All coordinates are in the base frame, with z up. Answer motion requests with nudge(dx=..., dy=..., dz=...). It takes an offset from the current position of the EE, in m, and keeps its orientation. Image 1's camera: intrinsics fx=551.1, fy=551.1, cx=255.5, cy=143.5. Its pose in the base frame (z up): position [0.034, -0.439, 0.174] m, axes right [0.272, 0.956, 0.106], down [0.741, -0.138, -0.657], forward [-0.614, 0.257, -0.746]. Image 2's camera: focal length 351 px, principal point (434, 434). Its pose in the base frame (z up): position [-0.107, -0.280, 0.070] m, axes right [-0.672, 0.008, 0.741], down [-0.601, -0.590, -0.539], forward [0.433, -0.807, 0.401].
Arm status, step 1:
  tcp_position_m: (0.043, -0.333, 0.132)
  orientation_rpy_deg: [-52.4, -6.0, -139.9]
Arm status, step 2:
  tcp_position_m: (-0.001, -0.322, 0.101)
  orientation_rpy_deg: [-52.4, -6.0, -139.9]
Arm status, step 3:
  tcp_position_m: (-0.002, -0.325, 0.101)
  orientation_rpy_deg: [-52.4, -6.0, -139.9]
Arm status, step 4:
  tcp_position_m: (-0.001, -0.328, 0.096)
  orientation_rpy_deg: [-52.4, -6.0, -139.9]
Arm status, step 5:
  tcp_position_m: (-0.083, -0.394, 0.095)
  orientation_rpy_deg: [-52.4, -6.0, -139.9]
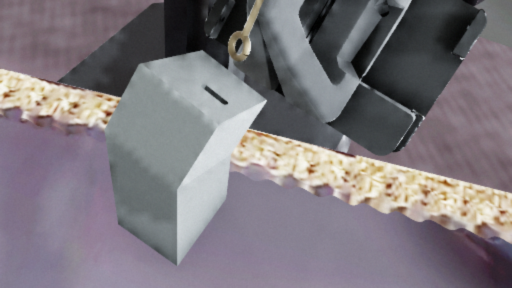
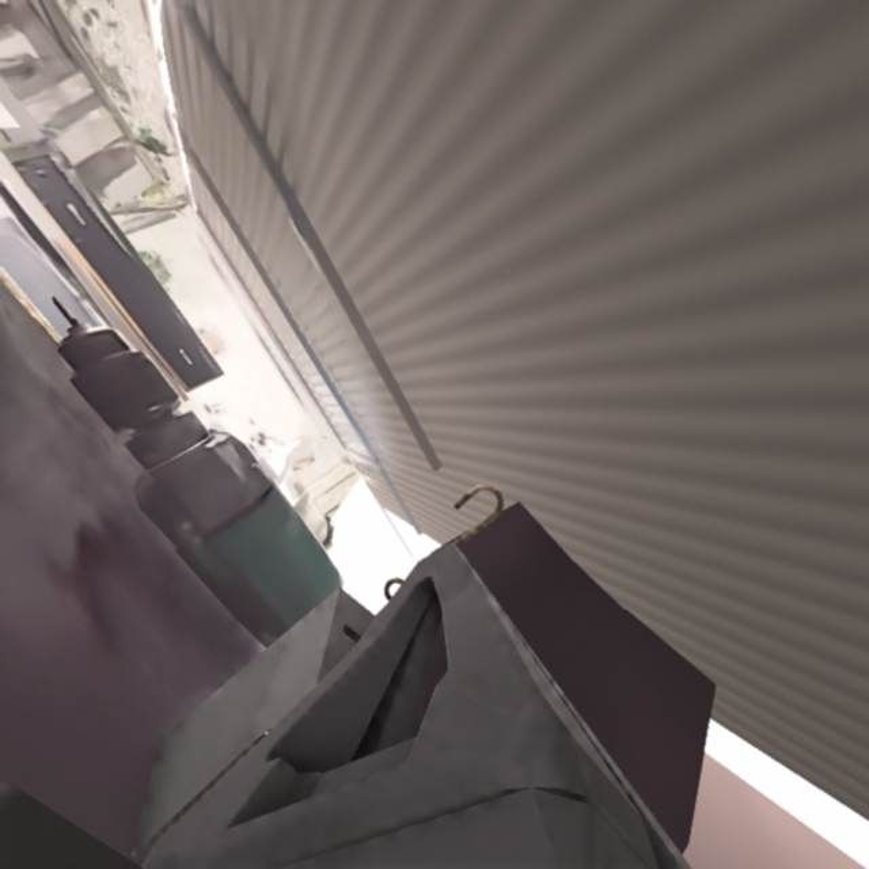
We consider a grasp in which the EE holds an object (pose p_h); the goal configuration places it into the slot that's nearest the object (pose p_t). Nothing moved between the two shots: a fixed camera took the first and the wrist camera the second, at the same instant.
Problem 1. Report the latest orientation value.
[-52.4, -6.0, -139.9]

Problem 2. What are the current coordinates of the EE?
(-0.083, -0.394, 0.095)
